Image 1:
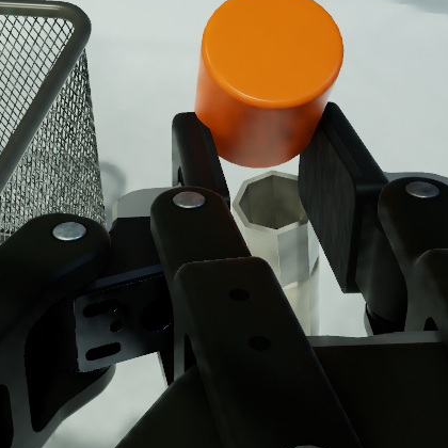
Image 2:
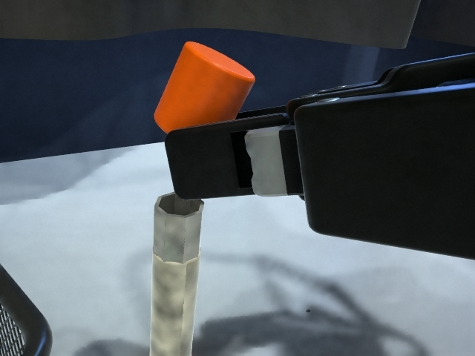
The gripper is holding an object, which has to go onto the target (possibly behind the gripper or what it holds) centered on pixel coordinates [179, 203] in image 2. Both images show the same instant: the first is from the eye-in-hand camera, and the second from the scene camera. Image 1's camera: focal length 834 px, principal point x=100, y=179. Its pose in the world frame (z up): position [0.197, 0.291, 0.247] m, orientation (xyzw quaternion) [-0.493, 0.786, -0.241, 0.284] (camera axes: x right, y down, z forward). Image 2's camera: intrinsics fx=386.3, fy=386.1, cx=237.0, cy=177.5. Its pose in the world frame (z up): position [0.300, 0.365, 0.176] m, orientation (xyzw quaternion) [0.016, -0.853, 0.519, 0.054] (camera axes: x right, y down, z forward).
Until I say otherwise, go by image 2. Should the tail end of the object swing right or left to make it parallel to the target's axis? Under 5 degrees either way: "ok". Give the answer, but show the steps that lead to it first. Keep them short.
Leading end at x=187, y=131
20 mm back along its center line: x=213, y=78
If it were straight, that would be at x=190, y=71
The difference has a component of 23.0 px right
At about 3.19 px/mm, that's 23.0 / 3.19 = 7.2 mm
Its tail end leans asin(7.2 / 20) = 21° that way, so its leading end points left
Answer: left

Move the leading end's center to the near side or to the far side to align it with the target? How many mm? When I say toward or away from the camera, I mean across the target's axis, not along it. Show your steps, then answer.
Image 2: leading end at x=187, y=131, target at x=179, y=203
Image 1: leading end at x=254, y=114, target at x=274, y=201
Let g be the gap along the axis, d the offset away from image 2's camera, and s the offset to the right in image 2
s ≈ 1.3 mm
In image 2 it looks 24.4 mm out along the axis: 0.85 g + 0.52 d = 24.4
In image 1 it looks -2.4 mm across the axis (right is positive): 0.87 d + 0.49 s = -2.4
Solving: g = 30.8 mm, d = -3.5 mm
Answer: 3.5 mm to the far side

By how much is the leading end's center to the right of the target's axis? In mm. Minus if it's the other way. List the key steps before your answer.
Leading end at x=187, y=131, target at x=179, y=203
Gap along the axis ≈ 30.7 mm
Pushed straight on, it lands at x=183, y=208
Its miss has a component of 3.4 px right
Scale that way ≈ 2.68 px/mm
Offset = 3.4 / 2.68 = 1.3 mm
Answer: +1.3
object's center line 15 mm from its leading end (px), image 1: x=264, y=77
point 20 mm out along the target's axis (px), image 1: x=269, y=140
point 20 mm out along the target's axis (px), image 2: x=182, y=156
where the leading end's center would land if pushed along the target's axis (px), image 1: x=264, y=211
